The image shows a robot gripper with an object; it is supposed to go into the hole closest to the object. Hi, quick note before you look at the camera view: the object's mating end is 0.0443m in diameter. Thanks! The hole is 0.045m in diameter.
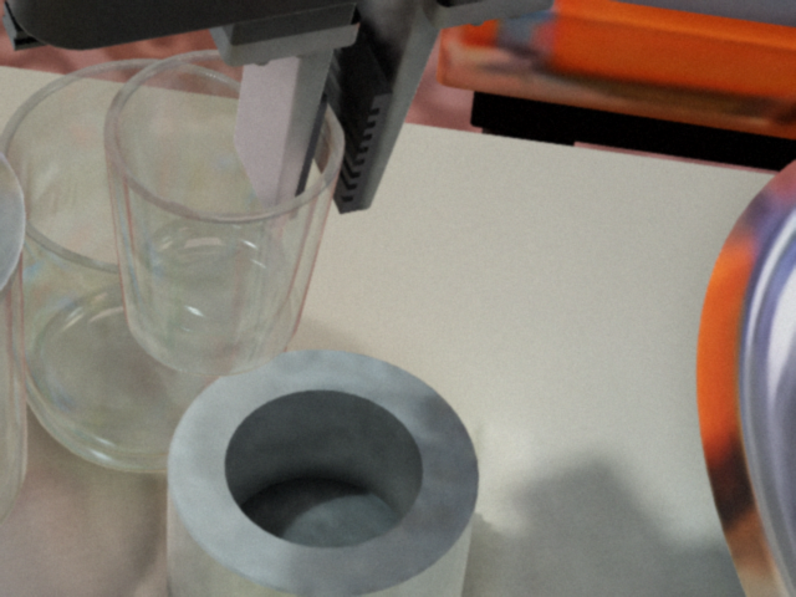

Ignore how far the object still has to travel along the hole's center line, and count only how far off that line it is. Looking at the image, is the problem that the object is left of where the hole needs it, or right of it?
It's left of it.

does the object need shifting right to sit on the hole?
yes

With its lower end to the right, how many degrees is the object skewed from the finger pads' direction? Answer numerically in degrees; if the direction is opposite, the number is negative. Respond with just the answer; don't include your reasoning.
3

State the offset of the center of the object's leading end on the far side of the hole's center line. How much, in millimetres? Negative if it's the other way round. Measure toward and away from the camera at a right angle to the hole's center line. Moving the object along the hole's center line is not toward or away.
11

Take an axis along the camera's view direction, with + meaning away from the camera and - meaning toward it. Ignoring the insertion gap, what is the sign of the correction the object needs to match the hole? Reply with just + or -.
-

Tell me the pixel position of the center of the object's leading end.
(212, 311)

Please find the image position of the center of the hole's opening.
(323, 466)

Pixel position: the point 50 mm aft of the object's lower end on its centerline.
(223, 152)

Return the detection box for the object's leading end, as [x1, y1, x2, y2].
[124, 246, 298, 379]

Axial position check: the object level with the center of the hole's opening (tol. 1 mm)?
no

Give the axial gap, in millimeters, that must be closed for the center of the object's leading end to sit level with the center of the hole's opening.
39 mm

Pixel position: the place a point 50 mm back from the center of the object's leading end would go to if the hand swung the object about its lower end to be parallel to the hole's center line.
(216, 149)

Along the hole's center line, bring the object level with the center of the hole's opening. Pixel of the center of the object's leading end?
(209, 424)
